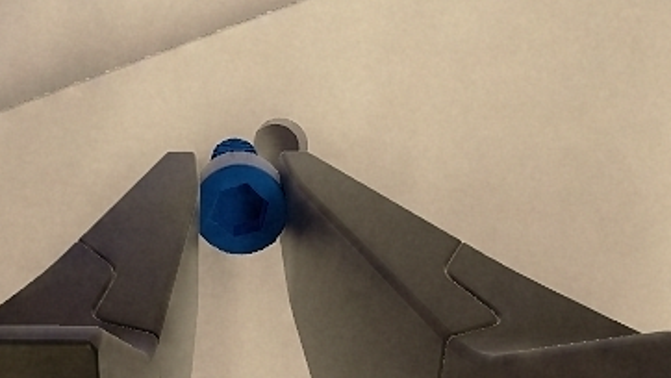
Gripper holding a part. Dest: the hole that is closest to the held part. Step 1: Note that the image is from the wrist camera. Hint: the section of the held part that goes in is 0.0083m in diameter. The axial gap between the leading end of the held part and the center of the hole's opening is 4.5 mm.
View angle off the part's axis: 14 degrees
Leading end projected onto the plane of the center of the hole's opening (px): [234, 161]
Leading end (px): [234, 160]
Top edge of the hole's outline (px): [279, 118]

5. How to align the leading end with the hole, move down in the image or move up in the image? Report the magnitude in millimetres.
2.9 mm up

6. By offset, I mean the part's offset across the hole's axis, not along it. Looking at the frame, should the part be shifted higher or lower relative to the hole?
Higher

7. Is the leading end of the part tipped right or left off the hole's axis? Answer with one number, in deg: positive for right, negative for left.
-1

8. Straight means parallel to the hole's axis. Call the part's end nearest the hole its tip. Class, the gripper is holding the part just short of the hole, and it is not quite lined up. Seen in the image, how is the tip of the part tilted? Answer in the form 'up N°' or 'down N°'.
up 15°

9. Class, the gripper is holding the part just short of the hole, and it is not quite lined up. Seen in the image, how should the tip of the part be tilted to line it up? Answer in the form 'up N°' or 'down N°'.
down 15°

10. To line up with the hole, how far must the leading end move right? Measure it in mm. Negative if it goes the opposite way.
+8.1
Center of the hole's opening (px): [280, 144]
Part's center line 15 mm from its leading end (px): [237, 184]
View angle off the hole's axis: 5 degrees
